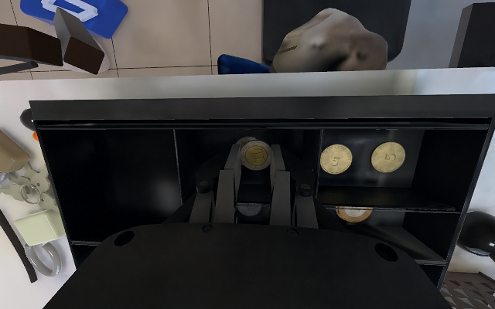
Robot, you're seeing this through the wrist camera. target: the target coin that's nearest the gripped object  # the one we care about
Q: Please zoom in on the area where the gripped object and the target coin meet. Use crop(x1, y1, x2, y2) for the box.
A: crop(200, 90, 300, 190)
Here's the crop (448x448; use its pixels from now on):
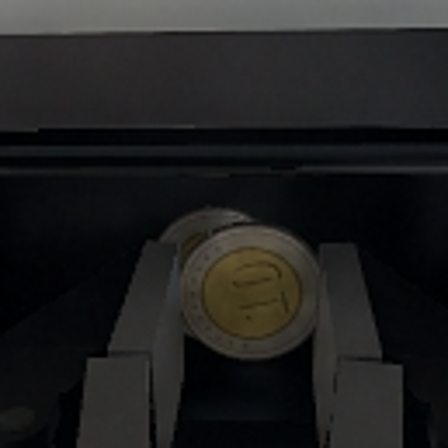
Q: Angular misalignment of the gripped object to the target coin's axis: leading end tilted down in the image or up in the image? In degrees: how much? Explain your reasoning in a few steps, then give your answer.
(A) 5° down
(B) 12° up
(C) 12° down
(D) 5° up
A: Leading end at [251, 290]
10 mm back along its center line: [250, 315]
If it were straight, that would be at [250, 304]
The difference has a component of 11.6 px down in the image
At about 5.75 px/mm, that's 11.6 / 5.75 = 2.0 mm
Its tail end leans asin(2.0 / 10) = 12° that way, so its leading end points up in the image
Answer: B
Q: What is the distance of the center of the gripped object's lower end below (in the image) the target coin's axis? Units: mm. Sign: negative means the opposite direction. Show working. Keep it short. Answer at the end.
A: Leading end at [251, 290], target coin at [216, 276]
Gap along the axis ≈ 9.5 mm
Pushed straight on, it lands at [252, 279]
Its miss has a component of 1.8 px down in the image
Scale that way ≈ 5.06 px/mm
Offset = 1.8 / 5.06 = 0.4 mm
Answer: 0.4
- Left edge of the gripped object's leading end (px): [177, 289]
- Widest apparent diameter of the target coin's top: 139 px
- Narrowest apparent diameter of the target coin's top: 133 px
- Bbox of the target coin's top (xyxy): [147, 208, 285, 343]
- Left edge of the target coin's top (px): [147, 275]
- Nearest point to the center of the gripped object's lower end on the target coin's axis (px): [212, 287]
